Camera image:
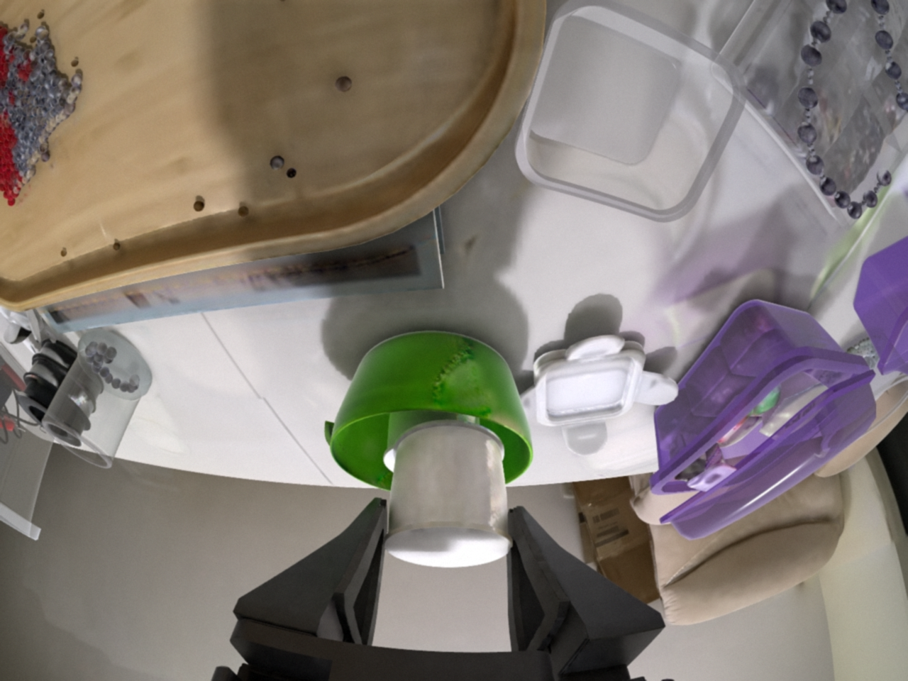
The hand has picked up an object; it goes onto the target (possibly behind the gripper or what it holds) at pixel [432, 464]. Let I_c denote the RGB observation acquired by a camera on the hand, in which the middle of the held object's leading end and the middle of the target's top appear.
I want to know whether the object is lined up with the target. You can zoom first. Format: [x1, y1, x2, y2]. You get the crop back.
[260, 250, 560, 550]
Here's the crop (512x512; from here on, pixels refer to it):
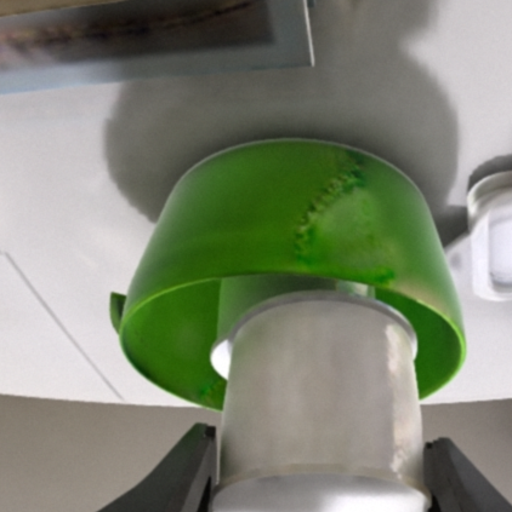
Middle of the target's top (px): (294, 366)
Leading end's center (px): (322, 346)
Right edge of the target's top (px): (380, 368)
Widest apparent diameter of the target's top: 169 px
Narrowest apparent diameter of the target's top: 70 px
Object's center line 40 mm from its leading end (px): (320, 490)
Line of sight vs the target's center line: 65°
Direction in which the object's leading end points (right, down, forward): [0.00, -0.65, 0.76]
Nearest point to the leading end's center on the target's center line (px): (293, 378)
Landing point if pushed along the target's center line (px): (322, 332)
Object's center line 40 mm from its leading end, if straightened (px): (319, 496)

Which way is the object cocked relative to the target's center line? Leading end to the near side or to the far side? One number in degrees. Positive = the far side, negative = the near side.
+7

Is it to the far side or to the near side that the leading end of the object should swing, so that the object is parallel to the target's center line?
Near side

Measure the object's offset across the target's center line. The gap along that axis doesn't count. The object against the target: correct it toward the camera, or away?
away

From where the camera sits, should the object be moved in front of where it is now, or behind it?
behind
